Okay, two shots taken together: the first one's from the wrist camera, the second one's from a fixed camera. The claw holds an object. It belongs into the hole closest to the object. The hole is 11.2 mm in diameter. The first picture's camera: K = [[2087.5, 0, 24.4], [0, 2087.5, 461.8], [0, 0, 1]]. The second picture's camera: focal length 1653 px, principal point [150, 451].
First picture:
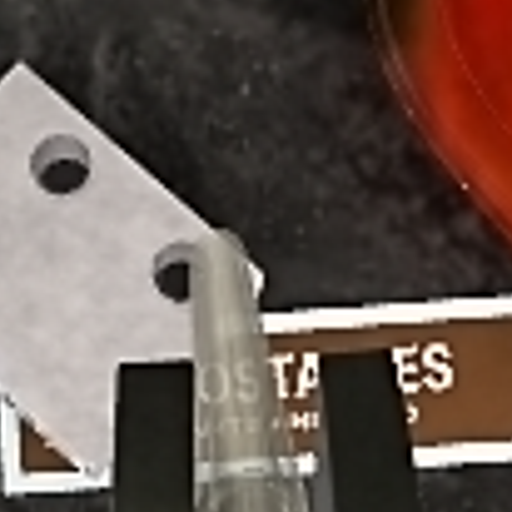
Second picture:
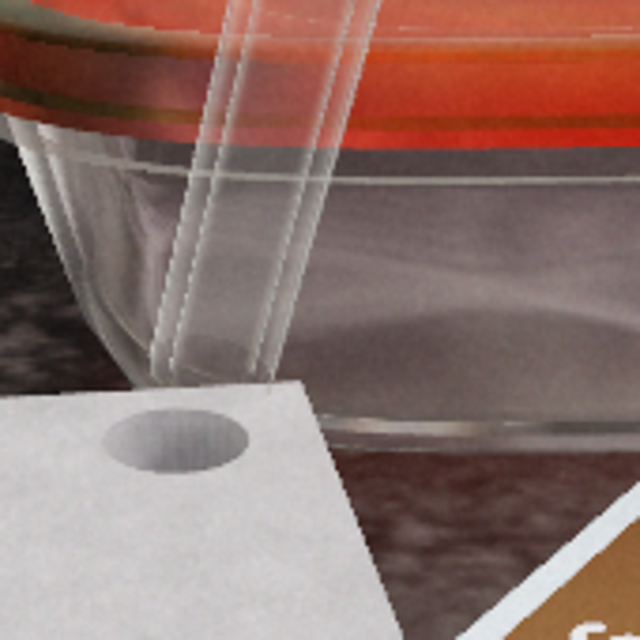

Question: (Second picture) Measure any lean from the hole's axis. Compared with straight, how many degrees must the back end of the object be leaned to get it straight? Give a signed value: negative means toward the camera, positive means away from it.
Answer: +12°

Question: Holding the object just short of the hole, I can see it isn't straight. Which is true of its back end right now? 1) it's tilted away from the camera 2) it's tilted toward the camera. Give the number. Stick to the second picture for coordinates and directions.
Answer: 2

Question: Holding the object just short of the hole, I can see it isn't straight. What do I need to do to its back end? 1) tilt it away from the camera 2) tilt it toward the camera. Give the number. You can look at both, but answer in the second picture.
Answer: 1

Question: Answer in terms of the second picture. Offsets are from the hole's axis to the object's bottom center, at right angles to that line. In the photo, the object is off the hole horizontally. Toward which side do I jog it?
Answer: The left side

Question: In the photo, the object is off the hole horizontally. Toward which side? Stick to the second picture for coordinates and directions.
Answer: The right side

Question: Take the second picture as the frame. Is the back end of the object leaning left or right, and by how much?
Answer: Right, 12°

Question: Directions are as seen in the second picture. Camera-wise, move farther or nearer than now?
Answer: Nearer

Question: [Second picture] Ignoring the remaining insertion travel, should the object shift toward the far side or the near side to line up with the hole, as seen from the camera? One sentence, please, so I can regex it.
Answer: It should shift toward the near side.

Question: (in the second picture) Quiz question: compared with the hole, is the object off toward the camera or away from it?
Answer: Away from it
